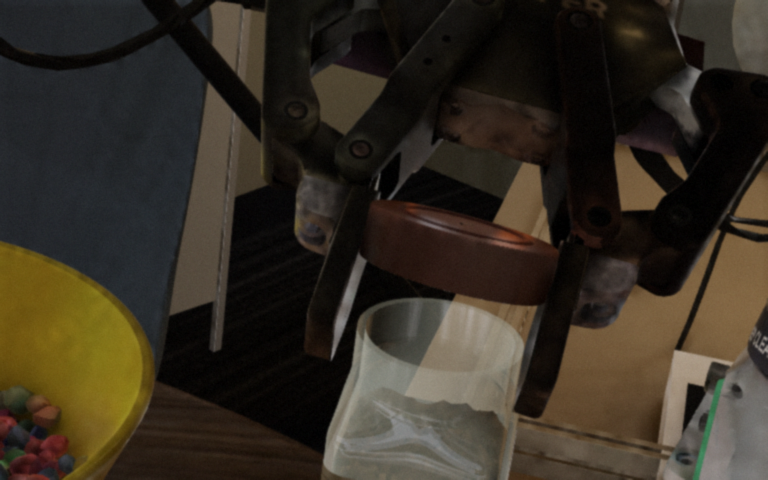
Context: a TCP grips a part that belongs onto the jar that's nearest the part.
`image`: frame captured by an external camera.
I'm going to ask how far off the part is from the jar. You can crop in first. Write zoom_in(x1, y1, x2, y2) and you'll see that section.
zoom_in(290, 140, 580, 430)
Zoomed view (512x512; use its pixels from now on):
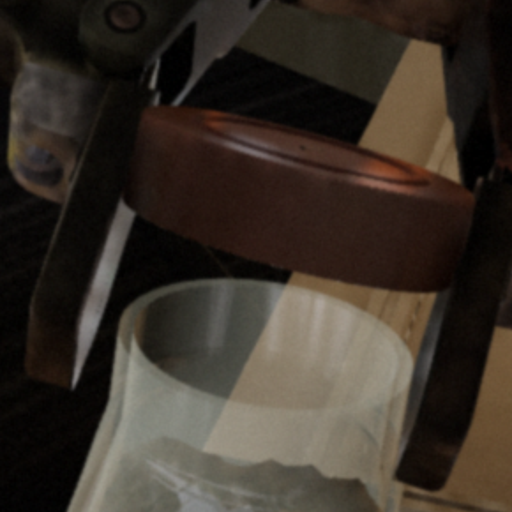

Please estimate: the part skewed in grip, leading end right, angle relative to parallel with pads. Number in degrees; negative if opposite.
0

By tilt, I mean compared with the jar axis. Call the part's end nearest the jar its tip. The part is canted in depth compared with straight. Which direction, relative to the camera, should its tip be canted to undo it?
Away from the camera

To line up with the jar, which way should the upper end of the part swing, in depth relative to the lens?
Toward the lens

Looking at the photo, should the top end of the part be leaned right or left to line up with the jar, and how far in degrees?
Left, 6°

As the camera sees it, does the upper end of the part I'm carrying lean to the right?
Yes

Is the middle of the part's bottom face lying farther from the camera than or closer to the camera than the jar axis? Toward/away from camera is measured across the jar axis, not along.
farther

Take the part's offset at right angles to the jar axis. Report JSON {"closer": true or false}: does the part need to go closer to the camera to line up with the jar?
{"closer": true}

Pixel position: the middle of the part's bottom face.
(285, 240)

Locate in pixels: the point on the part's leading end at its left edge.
(122, 197)

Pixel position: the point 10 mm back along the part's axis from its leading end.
(305, 167)

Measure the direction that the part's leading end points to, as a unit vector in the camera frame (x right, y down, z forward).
[-0.25, 0.96, 0.14]

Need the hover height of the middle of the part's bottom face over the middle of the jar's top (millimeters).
11 mm

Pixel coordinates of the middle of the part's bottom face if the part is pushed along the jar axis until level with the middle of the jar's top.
(273, 318)
